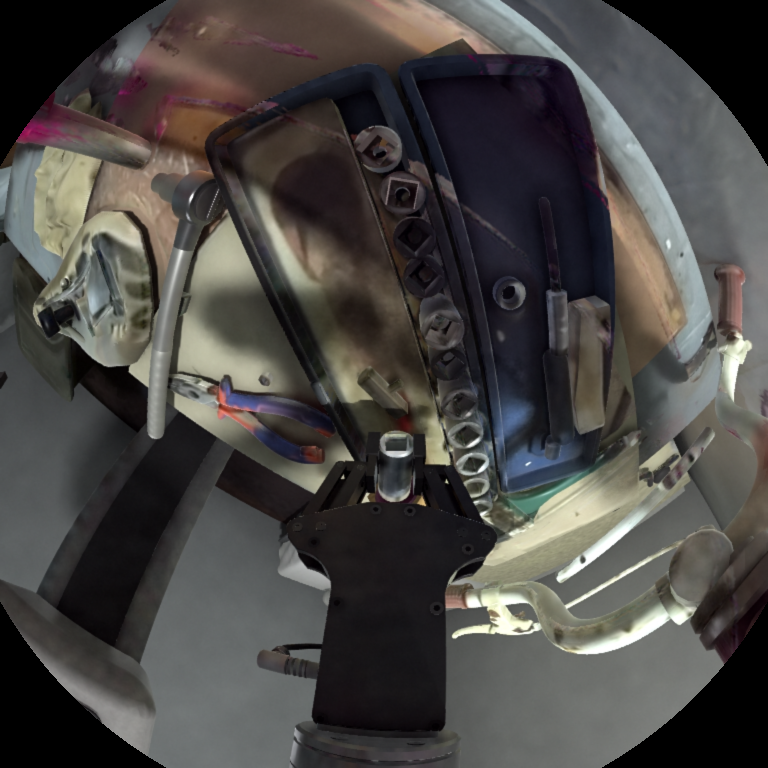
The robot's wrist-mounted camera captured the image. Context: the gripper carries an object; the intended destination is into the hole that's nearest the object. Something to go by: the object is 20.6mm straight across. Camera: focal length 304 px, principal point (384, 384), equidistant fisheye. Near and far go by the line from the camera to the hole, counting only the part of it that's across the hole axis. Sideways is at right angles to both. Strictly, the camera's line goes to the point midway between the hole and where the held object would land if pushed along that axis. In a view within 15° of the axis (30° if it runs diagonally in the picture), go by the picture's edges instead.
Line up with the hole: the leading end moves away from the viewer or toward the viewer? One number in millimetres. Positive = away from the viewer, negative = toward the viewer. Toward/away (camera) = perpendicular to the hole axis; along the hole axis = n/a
0
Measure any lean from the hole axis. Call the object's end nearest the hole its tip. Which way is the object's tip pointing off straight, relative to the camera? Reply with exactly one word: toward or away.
away
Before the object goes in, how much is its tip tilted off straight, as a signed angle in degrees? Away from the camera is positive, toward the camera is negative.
+12°
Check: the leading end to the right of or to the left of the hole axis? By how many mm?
0 mm
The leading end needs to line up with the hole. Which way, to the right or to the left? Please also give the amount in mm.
0 mm
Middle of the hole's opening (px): (396, 492)
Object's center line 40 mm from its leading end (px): (396, 448)
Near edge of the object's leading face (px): (400, 501)
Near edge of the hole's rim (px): (404, 505)
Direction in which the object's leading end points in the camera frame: [-0.01, 0.82, 0.57]
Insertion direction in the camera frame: [0.37, 0.79, 0.50]
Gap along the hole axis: 4 mm
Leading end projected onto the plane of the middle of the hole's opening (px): (396, 492)
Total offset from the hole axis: 0 mm
